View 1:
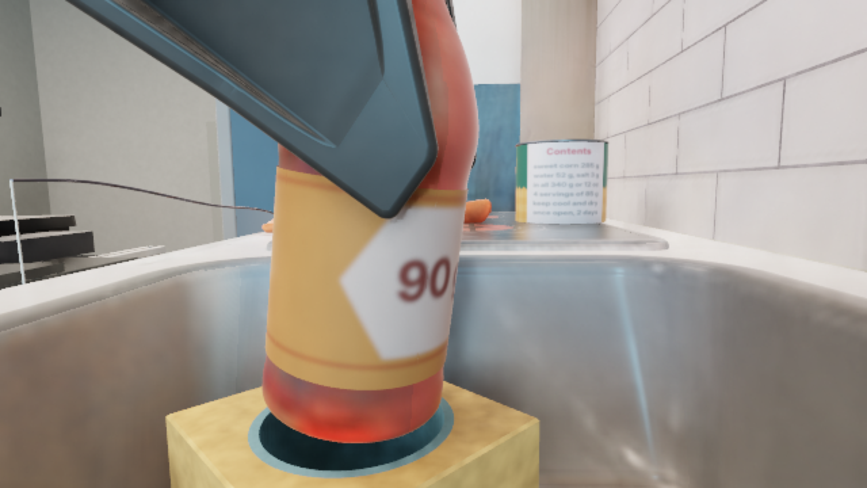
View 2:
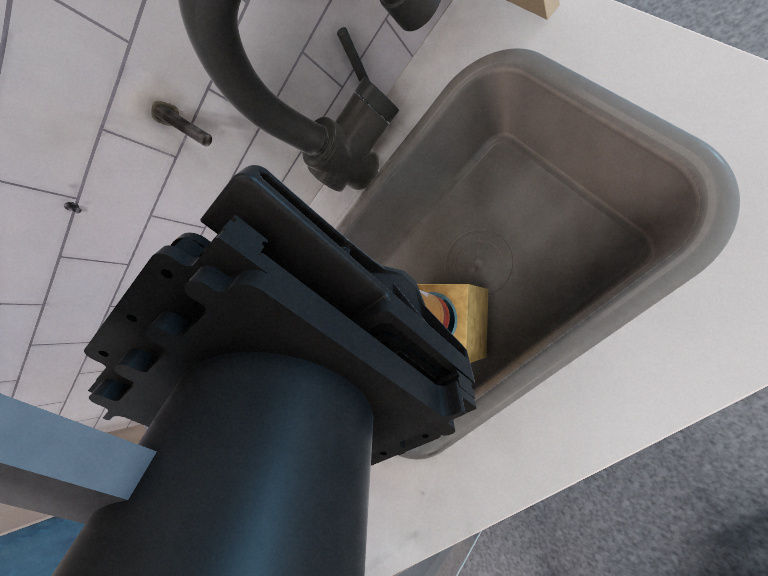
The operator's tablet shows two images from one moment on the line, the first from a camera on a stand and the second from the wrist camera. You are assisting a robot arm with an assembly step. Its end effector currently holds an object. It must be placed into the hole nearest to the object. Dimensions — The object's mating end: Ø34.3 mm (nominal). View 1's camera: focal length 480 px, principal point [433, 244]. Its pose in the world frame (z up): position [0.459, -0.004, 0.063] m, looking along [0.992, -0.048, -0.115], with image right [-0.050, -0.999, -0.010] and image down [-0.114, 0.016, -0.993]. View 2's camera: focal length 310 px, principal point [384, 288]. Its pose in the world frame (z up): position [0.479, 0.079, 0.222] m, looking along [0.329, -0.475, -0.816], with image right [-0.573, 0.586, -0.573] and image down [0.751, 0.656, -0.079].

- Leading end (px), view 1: [353, 396]
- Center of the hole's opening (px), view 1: [354, 418]
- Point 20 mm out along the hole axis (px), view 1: [351, 319]
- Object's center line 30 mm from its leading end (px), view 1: [368, 246]
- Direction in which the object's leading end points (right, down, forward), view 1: [-0.12, 0.98, 0.17]
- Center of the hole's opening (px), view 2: [431, 319]
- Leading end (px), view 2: [428, 319]
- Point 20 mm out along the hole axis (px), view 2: [418, 319]
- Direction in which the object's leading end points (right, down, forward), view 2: [0.60, 0.21, 0.77]
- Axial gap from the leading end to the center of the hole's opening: 4.5 mm
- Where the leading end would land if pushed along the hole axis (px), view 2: [431, 319]
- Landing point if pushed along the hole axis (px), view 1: [354, 418]
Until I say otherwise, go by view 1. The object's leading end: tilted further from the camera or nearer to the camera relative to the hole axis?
Further
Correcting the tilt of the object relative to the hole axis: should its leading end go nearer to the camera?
Yes
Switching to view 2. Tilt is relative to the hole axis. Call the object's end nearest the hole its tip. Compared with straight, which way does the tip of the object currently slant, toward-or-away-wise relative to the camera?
Toward the camera
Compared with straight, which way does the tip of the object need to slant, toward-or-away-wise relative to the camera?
Away from the camera
